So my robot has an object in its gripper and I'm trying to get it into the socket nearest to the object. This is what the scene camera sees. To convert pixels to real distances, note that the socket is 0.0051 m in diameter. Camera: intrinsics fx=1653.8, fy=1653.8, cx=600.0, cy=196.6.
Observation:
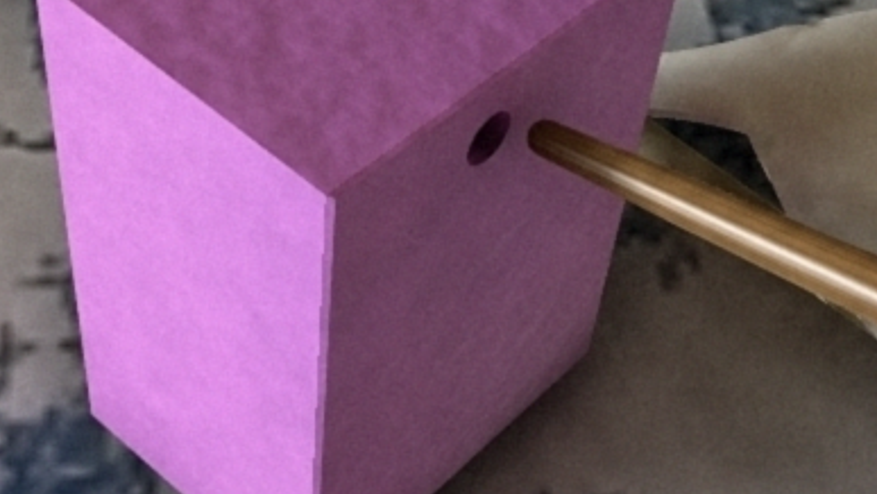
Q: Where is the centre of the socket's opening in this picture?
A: [489, 138]
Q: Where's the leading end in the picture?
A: [535, 133]
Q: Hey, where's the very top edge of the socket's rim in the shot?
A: [508, 111]
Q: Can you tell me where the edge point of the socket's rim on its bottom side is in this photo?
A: [470, 165]
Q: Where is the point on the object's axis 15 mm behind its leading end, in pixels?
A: [682, 200]
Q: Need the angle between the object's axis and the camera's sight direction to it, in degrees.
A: 54°
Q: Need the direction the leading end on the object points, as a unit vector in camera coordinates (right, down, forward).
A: [-0.76, -0.36, 0.55]
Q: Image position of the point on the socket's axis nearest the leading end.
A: [503, 148]
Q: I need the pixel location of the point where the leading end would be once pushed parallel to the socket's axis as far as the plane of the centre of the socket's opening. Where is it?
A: [521, 123]
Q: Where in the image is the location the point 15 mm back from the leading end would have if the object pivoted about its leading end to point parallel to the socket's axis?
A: [682, 236]
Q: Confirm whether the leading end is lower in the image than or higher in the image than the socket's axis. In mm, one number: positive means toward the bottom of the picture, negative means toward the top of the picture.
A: -2
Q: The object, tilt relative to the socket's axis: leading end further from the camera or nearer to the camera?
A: further
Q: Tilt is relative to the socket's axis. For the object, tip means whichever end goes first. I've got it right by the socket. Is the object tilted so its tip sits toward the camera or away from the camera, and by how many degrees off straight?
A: Tip away from the camera, 14°
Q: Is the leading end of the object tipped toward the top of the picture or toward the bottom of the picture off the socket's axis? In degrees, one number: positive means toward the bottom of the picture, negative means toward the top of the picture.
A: 8
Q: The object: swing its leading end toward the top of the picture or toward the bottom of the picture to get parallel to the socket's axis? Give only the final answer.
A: up
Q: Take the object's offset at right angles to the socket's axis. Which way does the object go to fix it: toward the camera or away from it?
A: Toward the camera, 4 mm.
